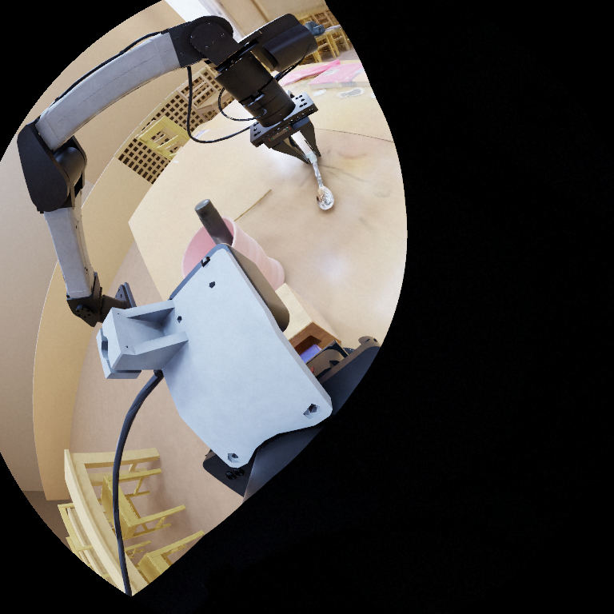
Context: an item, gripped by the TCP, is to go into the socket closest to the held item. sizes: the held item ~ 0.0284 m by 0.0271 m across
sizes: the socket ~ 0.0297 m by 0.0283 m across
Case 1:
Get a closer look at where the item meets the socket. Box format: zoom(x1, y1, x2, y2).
zoom(250, 300, 350, 400)
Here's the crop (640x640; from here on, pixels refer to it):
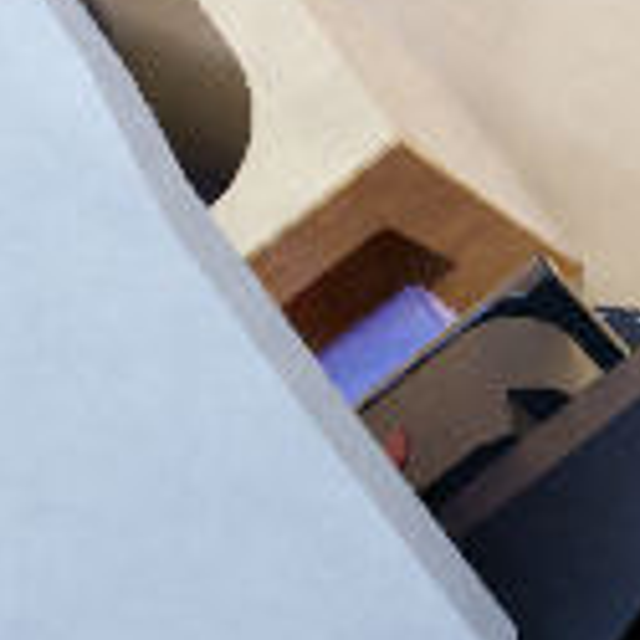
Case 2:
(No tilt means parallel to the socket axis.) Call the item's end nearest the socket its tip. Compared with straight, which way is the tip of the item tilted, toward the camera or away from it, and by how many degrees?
Away from the camera, 6°
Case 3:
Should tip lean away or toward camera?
toward
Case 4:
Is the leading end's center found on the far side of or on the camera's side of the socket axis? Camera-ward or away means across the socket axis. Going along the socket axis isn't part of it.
Far side
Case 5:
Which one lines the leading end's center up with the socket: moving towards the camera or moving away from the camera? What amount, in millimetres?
Towards, 5.6 mm
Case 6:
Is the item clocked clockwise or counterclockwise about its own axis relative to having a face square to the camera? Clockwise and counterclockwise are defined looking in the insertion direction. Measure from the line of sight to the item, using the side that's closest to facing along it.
Counterclockwise
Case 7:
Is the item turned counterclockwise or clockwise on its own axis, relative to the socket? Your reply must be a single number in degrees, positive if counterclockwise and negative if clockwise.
-3
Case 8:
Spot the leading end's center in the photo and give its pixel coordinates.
(367, 367)
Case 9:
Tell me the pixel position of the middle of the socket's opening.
(340, 313)
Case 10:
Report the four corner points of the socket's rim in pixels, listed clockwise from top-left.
(204, 365), (385, 224), (461, 265), (301, 388)
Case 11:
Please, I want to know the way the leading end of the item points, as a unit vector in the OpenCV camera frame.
[-0.49, -0.68, 0.54]
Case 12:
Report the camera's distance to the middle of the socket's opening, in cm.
19.2 cm
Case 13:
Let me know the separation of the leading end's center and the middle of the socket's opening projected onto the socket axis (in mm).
6.4 mm
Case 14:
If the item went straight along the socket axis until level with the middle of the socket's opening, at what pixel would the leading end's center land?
(341, 328)
